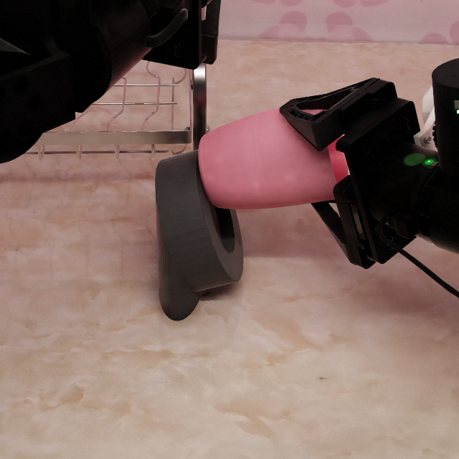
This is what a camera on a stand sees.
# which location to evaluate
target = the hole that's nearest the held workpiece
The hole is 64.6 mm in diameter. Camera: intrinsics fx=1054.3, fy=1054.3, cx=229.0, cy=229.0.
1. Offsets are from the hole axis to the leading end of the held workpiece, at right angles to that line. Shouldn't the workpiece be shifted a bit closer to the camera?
No

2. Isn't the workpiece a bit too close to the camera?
Yes

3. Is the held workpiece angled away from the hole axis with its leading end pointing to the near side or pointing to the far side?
Far side

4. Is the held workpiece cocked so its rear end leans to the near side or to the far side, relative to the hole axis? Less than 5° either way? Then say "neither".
neither

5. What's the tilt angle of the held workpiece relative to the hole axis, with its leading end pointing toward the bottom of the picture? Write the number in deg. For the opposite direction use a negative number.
-4

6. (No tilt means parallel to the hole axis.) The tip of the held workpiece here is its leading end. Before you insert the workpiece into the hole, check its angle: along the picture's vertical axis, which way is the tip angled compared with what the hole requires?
Up

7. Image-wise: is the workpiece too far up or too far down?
Too far up

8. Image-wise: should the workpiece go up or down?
Down

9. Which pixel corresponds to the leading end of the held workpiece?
[209, 171]

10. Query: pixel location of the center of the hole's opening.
[221, 214]

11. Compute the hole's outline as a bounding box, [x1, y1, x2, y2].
[207, 175, 234, 253]

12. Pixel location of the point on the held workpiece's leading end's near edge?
[199, 173]

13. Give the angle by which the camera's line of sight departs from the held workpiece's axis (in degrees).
74

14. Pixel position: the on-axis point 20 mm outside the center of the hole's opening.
[245, 208]

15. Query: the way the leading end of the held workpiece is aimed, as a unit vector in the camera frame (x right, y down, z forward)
[-0.95, 0.17, 0.27]

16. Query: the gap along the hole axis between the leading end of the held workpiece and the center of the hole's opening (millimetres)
3.6

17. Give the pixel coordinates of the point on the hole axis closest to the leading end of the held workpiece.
[225, 213]

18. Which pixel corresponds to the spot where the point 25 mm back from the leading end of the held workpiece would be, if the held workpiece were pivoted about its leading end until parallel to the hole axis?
[239, 163]

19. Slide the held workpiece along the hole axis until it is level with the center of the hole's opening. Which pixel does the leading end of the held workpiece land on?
[204, 172]
